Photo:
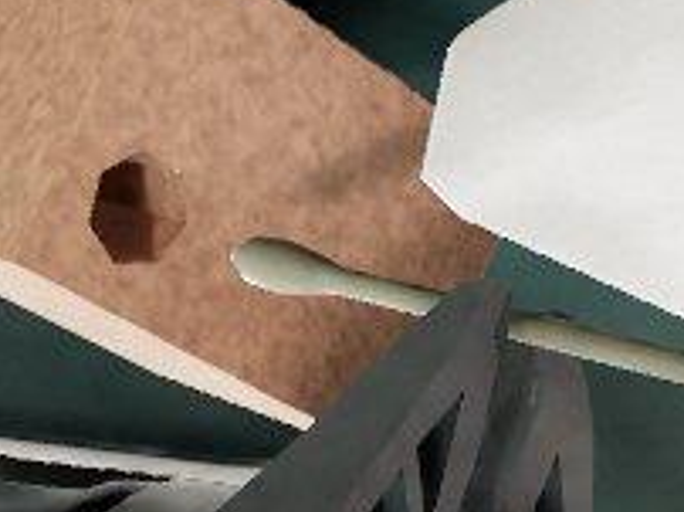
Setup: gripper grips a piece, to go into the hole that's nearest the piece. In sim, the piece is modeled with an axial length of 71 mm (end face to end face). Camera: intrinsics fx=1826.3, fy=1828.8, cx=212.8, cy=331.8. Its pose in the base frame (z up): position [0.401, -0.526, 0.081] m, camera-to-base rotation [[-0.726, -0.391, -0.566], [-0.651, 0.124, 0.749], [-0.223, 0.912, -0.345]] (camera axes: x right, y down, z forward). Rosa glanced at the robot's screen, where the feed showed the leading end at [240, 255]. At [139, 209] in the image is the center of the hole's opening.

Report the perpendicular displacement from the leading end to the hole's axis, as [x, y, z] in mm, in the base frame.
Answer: [6.0, -0.1, -0.3]
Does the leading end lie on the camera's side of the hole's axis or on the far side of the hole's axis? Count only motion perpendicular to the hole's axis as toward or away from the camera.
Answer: Far side
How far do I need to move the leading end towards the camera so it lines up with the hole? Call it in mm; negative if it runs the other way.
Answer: +6
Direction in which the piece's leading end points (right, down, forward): [-0.55, -0.18, 0.82]
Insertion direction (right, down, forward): [-0.54, -0.18, 0.82]
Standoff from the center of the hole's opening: 8 mm
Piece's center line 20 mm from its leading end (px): [386, 292]
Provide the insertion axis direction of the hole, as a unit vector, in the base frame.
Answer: [0.00, 0.95, -0.33]
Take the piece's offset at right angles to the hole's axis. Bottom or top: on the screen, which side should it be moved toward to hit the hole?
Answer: top
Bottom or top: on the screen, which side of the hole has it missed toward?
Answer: bottom
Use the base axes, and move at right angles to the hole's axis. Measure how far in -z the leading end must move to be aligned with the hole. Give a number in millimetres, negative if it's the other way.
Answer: 0
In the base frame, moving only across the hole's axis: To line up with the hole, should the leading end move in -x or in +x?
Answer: +x
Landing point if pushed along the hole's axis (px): [188, 241]
